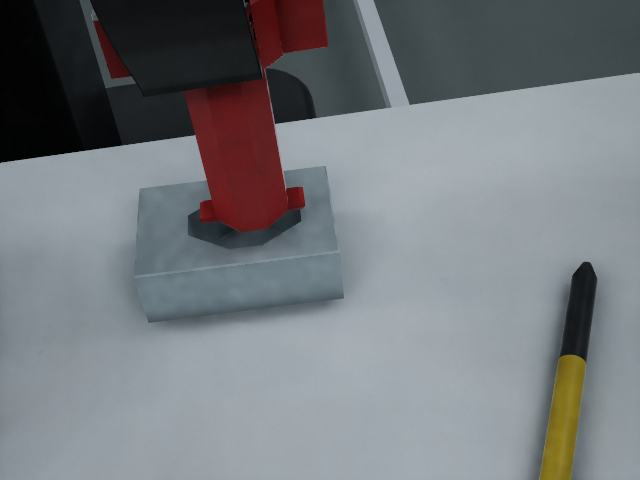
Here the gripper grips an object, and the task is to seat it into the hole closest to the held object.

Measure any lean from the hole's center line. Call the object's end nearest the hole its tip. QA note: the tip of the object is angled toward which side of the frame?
Right
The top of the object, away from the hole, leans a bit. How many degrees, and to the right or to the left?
2° to the left
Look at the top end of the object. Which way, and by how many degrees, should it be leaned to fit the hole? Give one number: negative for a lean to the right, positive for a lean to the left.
-2°
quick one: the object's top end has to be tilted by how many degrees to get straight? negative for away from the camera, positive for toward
+4°
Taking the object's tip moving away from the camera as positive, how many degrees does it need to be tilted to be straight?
4°
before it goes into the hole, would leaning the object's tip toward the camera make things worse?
yes
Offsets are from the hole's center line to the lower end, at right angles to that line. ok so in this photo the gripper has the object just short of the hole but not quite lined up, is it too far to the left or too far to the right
too far to the right
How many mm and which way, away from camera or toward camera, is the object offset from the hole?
2 mm toward the camera.
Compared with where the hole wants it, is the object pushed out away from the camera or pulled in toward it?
Pulled in
